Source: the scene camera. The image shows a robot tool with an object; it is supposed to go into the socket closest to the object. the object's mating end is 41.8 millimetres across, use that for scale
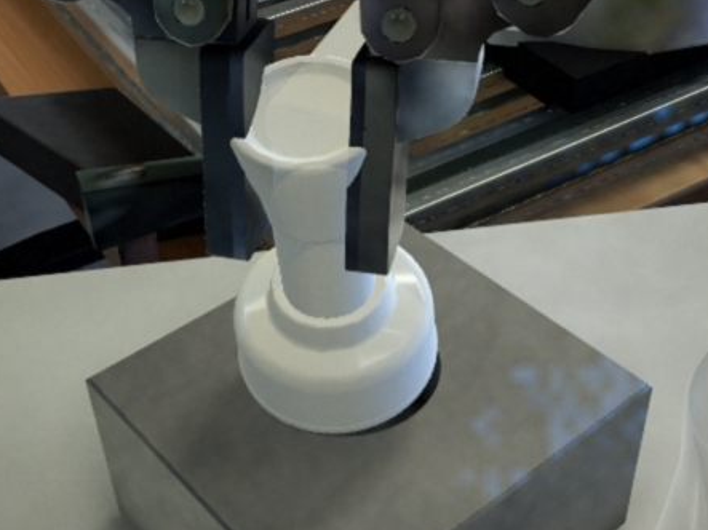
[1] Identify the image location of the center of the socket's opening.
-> (345, 364)
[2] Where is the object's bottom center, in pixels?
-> (337, 346)
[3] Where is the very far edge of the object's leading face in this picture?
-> (332, 268)
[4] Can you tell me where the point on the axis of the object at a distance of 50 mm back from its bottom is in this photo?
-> (314, 190)
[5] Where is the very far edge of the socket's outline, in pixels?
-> (341, 300)
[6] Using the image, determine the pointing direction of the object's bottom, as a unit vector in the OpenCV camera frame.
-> [0.11, 0.61, 0.79]
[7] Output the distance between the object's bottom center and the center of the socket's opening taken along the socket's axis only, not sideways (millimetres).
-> 12.9 mm
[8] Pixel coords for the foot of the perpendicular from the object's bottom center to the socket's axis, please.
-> (343, 322)
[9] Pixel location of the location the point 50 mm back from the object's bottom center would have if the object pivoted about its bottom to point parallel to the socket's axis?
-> (327, 150)
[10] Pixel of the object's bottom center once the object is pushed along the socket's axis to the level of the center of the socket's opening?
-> (339, 388)
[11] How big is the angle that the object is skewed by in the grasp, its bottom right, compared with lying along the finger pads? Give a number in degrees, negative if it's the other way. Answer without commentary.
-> 1
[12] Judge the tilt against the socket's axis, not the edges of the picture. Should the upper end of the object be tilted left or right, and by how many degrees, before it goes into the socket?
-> Right, 3 degrees
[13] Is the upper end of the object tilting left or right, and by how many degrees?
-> Left, 3 degrees
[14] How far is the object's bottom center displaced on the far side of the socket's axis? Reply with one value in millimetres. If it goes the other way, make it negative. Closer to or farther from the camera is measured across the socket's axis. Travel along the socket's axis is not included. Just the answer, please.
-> -7.4
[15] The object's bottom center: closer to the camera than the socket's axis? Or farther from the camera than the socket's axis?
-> Closer
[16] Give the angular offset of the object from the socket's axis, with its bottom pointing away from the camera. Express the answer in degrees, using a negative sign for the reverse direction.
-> 12
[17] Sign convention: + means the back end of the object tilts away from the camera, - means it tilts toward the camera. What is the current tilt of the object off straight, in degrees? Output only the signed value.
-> -12
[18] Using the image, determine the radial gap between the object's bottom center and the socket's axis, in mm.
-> 7.6 mm
